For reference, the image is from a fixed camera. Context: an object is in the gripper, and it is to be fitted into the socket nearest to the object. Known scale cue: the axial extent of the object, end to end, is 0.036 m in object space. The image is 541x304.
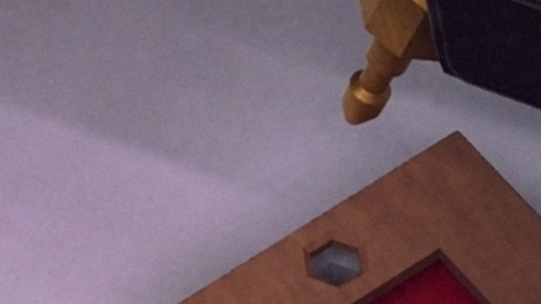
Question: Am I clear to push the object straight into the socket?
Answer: No. Swing the object's rear end 19° to the left, pivoting on its bottom. Move the object 2.4 mm to the left and 3.3 mm nearer to the camera. Then guide it straight in.
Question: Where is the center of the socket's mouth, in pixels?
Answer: (335, 258)
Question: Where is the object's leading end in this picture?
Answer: (352, 118)
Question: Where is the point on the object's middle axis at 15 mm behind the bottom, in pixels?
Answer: (388, 56)
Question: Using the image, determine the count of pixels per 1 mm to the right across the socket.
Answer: 7.0
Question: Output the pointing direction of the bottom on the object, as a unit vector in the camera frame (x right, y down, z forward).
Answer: [-0.27, 0.57, 0.77]
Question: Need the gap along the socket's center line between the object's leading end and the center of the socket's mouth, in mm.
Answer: 30.0
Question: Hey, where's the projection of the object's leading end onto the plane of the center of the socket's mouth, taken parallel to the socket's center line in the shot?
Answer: (351, 239)
